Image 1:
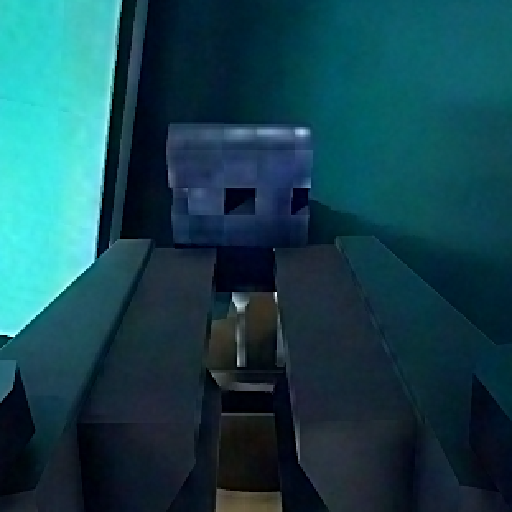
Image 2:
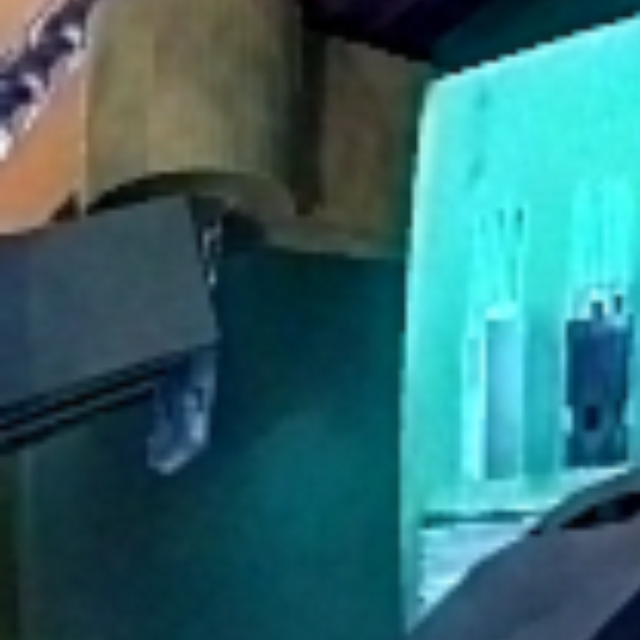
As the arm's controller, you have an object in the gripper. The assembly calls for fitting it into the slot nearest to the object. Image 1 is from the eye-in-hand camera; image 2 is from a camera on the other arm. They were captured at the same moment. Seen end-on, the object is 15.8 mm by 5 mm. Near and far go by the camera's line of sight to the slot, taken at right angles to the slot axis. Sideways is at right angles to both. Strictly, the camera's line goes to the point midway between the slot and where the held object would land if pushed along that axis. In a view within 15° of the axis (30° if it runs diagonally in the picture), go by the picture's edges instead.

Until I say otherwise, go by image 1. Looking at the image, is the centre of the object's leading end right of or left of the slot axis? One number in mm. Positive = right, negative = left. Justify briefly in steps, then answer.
Leading end at (241, 364), slot at (263, 392)
Gap along the axis ≈ 2.7 mm
Pushed straight in, it lands at (241, 380)
Its miss has a component of 20.7 px left
Scale that way ≈ 7.09 px/mm
Offset = 20.7 / 7.09 = 2.9 mm
Answer: -2.9

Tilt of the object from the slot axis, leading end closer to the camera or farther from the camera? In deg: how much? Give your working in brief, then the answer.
If it were straight, the object would be seen about 55° from end-on
It's seen about 43° from end-on
Its tail end leans 55 - 43 = 12° closer to the camera, so its leading end points farther from the camera
Answer: farther, 12 deg

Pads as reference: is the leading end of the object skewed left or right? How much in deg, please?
left, 1 deg

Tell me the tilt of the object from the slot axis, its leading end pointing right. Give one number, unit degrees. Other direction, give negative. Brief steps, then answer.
Leading end at (241, 364)
30 mm back along its center line: (240, 186)
If it were straight, that would be at (233, 159)
The difference has a component of 6.7 px right
At about 8.54 px/mm, that's 6.7 / 8.54 = 0.8 mm
Its tail end leans asin(0.8 / 30) = 2° that way, so its leading end points left
Answer: -2

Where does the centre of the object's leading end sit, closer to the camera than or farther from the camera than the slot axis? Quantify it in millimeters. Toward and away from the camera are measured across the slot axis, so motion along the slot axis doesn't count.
farther, 3.0 mm

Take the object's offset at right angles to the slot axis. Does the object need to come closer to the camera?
Yes.

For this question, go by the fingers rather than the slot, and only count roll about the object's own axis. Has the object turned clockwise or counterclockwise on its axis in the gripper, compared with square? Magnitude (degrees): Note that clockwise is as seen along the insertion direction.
clockwise, 1 deg

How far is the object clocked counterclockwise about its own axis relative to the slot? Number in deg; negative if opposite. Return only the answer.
2
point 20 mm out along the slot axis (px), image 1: (260, 265)
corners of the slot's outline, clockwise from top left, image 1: (195, 372), (334, 373), (335, 413), (188, 411)
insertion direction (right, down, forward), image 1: [0.04, 0.77, 0.63]
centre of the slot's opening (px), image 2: (187, 219)
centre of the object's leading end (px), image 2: (208, 230)
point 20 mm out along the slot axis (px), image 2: (189, 343)
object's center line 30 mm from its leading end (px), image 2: (181, 414)
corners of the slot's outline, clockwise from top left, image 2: (142, 238), (191, 192), (235, 199), (184, 244)
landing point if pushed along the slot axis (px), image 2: (208, 214)
